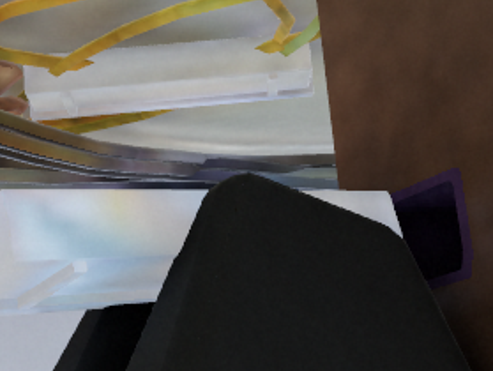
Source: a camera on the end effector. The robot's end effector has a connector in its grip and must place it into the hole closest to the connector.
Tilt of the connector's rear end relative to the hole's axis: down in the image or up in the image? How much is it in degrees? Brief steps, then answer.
Leading end at (368,241)
20 mm back along its center line: (141,249)
If it were straight, that would be at (102,242)
The difference has a component of 6.5 px down in the image
At about 16.69 px/mm, that's 6.5 / 16.69 = 0.4 mm
Its rear end leans asin(0.4 / 20) = 1° that way, so its leading end points up in the image
Answer: down, 1 degree

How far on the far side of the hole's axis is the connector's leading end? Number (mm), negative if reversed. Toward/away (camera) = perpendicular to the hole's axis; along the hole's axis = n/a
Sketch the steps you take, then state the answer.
Leading end at (368,241), hole at (421,236)
Gap along the axis ≈ 1.3 mm
Pushed straight in, it lands at (383,240)
Its miss has a component of 37.6 px farther from the camera
Scale that way ≈ 8.32 px/mm
Offset = 37.6 / 8.32 = 4.5 mm
Answer: 4.5

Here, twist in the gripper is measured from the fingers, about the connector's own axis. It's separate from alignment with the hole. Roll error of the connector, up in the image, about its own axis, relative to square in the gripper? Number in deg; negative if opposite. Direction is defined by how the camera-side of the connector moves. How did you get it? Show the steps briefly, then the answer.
Across its leading end, its midline runs from (358,208) to (378,273)
Square in the fingers, that would run from (358,209) to (378,273)
So it's rolled about 1° down in the image
Answer: -1

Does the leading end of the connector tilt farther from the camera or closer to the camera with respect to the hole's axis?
farther

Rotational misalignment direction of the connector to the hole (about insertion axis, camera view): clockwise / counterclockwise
counterclockwise

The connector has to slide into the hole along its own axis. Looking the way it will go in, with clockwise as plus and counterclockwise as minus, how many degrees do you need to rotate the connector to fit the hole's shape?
+9°
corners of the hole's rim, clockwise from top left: (380,208), (452,178), (465,268), (391,291)
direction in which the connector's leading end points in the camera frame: [0.71, 0.11, 0.70]
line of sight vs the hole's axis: 54 degrees
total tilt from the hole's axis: 14 degrees
